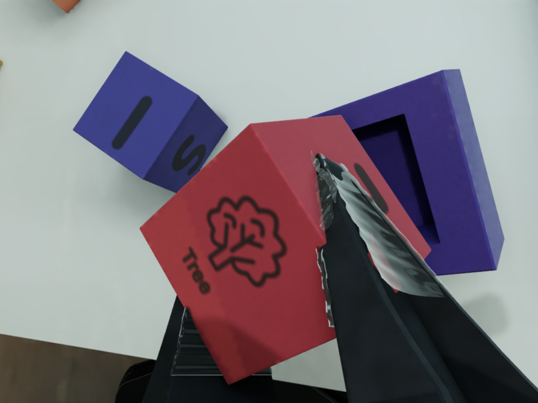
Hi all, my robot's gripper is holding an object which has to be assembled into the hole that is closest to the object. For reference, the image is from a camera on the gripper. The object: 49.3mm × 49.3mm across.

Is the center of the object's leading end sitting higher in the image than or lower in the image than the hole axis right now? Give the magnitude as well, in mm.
lower, 0.5 mm
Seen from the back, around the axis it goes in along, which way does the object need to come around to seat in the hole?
Clockwise
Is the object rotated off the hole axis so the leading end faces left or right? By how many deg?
right, 1°
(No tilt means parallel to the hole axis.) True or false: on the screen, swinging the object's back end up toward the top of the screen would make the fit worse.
True
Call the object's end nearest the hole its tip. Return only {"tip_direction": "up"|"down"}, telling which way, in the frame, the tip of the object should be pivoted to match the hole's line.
{"tip_direction": "up"}
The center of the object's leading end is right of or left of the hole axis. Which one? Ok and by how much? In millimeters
right, 0.6 mm
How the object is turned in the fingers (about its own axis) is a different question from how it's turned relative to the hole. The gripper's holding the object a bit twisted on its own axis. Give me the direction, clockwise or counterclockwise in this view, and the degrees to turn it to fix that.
Clockwise, 5°
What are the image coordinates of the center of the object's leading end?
(325, 219)
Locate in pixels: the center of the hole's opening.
(359, 193)
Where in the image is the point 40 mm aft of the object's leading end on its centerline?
(259, 255)
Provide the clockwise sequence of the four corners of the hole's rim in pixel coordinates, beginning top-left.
(289, 149), (404, 113), (440, 243), (323, 259)
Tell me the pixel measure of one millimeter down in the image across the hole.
2.4
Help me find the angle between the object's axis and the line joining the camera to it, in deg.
29°
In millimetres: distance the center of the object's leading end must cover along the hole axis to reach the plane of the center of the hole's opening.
33.9 mm
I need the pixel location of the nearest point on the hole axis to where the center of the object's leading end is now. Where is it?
(324, 217)
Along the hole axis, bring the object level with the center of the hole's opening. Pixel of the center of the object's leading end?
(361, 194)
